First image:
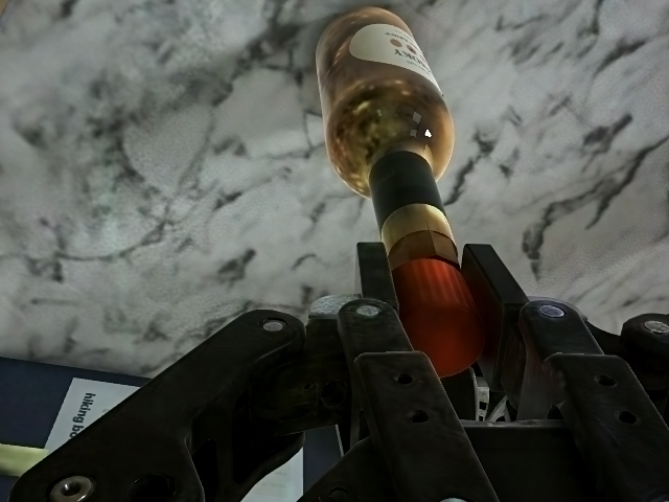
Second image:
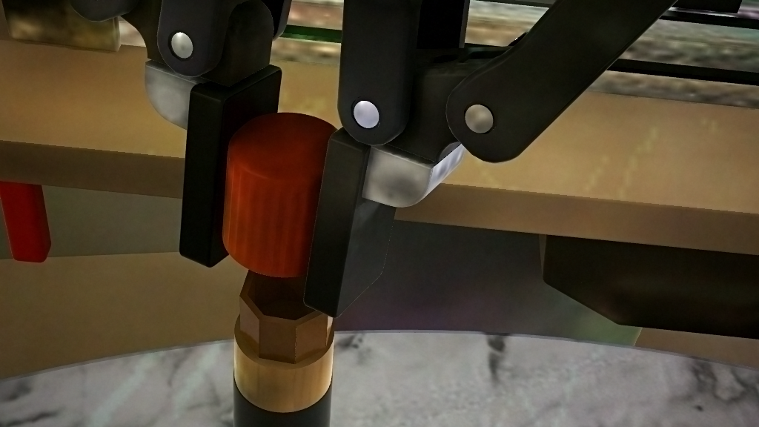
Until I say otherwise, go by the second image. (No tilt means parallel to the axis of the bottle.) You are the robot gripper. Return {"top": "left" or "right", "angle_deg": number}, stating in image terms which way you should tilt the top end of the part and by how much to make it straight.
{"top": "left", "angle_deg": 1.5}

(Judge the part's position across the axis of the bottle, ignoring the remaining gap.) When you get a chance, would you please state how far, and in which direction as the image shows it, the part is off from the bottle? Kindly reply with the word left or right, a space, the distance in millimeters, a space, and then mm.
left 1 mm

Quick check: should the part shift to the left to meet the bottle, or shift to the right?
It should shift to the right.

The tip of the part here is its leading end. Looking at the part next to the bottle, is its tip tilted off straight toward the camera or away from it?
Its tip is tilted off toward the camera.

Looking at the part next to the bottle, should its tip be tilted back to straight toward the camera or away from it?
Its tip should be tilted back away from the camera.

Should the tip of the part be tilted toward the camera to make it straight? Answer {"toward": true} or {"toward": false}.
{"toward": false}

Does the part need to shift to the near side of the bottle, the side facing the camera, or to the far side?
near

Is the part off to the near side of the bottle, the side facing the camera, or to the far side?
far
